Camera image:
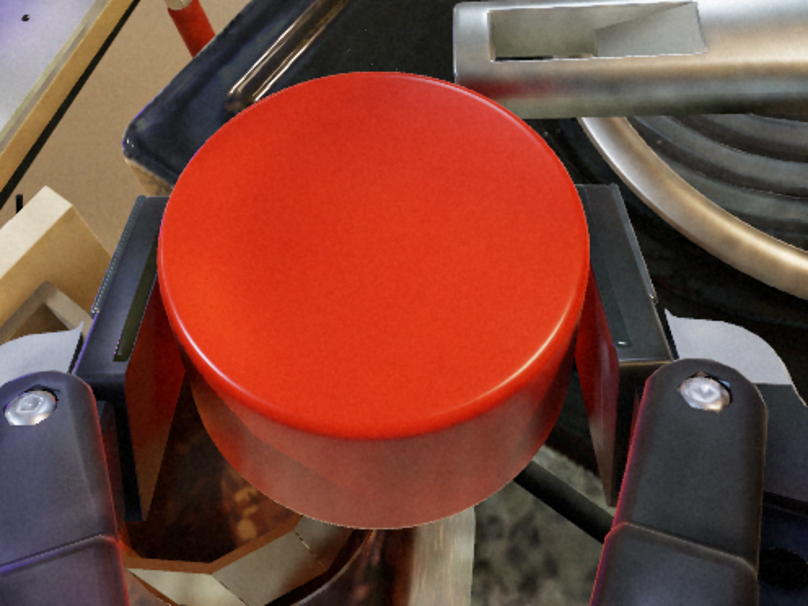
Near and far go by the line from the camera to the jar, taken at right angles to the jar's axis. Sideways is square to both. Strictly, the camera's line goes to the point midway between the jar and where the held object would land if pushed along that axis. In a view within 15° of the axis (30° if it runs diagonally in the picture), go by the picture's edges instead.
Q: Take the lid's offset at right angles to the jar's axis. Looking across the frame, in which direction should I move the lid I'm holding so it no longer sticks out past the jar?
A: To the left.

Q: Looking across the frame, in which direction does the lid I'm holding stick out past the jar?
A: To the right.

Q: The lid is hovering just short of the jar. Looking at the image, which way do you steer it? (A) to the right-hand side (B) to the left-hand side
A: B

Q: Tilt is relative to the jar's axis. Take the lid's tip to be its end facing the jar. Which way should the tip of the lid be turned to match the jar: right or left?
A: Right

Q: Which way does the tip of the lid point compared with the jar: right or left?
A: Left

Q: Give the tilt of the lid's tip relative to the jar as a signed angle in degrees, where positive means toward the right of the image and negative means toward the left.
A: -9°
